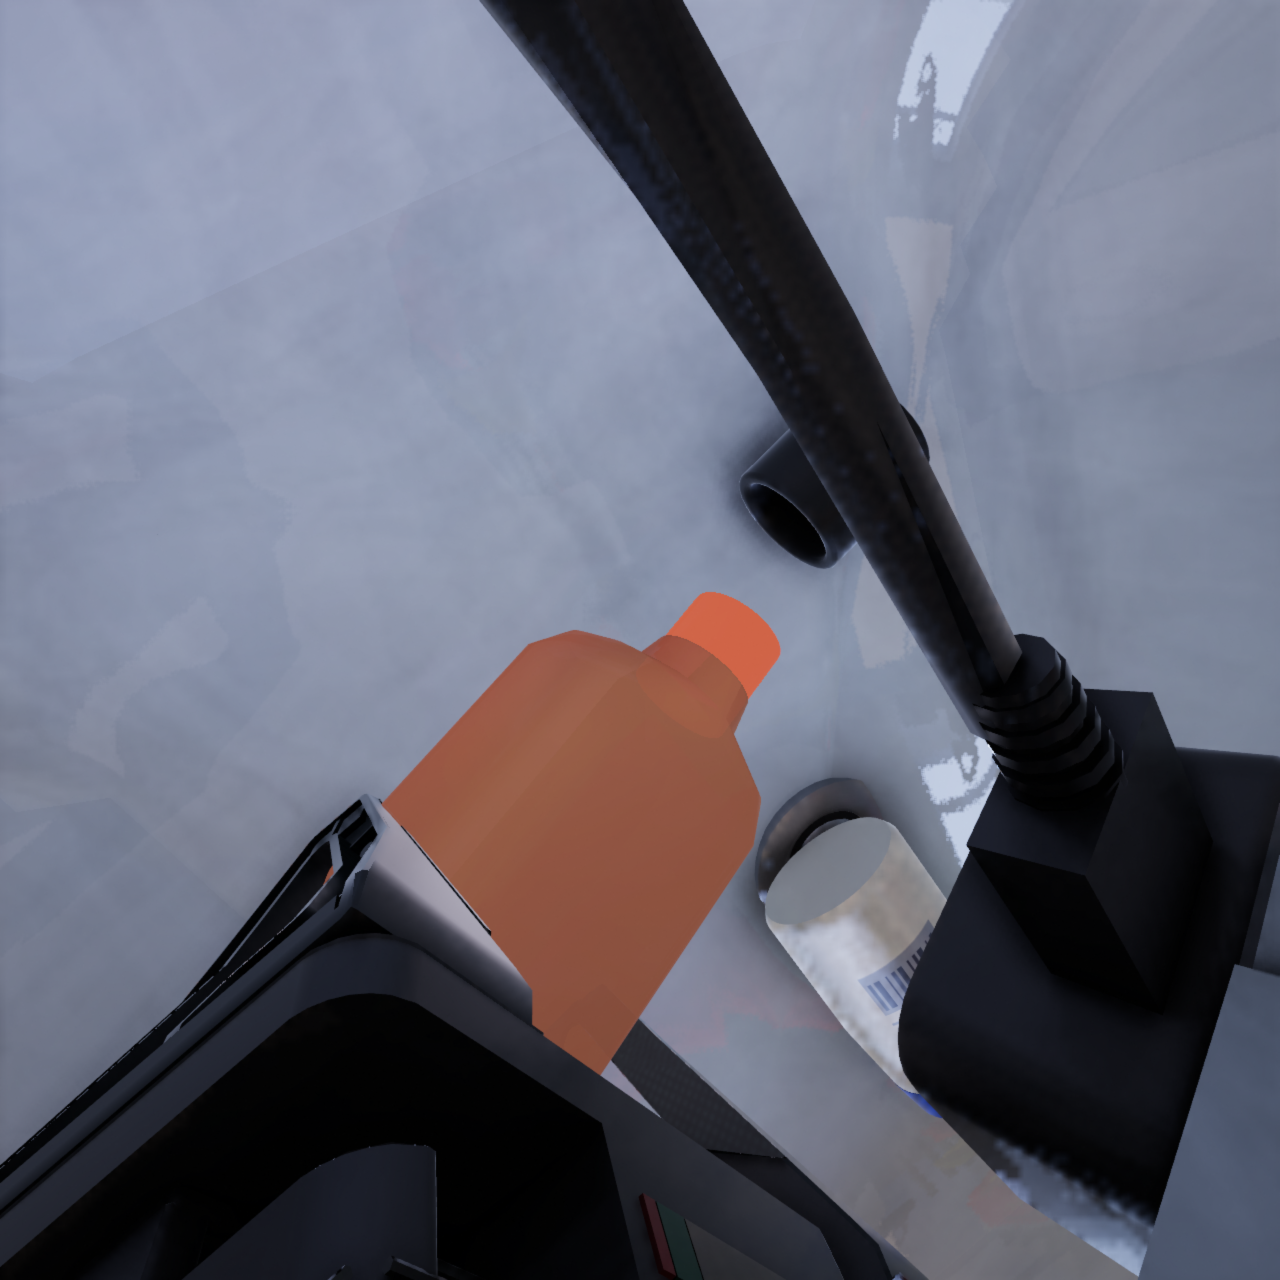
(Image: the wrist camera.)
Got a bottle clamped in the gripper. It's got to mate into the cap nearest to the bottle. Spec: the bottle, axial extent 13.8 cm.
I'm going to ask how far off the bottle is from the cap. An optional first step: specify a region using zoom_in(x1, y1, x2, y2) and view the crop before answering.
zoom_in(250, 400, 880, 1030)
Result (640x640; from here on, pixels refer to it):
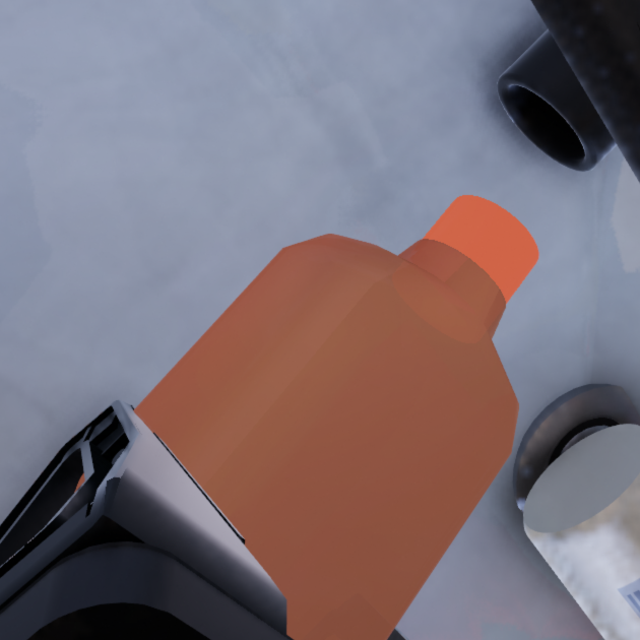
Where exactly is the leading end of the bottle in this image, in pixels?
(494, 231)
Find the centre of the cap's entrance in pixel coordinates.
(542, 126)
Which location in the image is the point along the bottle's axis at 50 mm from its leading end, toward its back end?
(355, 410)
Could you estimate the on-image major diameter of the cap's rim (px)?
104 px
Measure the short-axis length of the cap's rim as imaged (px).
36 px
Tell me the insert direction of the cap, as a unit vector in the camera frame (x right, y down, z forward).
[0.71, -0.70, 0.08]
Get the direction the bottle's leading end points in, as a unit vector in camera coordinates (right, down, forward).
[0.60, -0.72, 0.35]
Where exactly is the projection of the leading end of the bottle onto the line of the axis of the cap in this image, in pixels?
(462, 206)
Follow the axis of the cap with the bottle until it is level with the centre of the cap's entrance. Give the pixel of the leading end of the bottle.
(578, 147)
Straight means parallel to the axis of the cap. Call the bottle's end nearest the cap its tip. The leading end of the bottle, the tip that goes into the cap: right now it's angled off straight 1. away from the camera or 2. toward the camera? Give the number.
1
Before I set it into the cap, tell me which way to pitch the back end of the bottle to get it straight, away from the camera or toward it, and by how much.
Away from the camera by 16°
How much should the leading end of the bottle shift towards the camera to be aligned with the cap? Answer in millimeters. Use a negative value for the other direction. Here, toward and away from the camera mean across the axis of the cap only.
-5.9
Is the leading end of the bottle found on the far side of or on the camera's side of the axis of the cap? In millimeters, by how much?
camera's side, 5.9 mm
